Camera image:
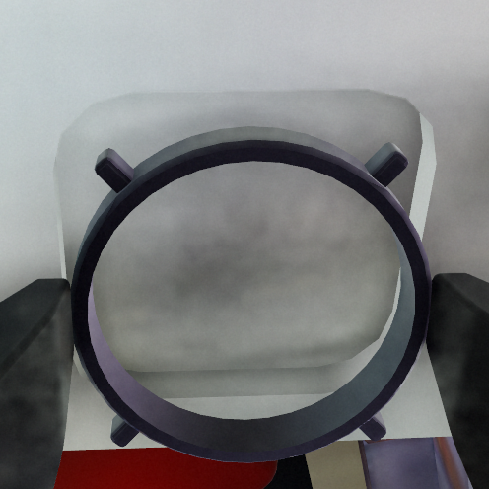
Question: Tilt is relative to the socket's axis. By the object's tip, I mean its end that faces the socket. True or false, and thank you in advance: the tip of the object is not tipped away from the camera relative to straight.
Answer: False

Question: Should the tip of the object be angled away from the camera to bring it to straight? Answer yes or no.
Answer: no

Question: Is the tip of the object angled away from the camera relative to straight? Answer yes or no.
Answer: yes

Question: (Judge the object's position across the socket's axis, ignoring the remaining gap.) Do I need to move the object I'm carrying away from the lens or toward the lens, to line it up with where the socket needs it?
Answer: I need to move it toward the lens.

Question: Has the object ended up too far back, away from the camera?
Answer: Yes

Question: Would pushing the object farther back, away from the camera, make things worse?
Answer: Yes
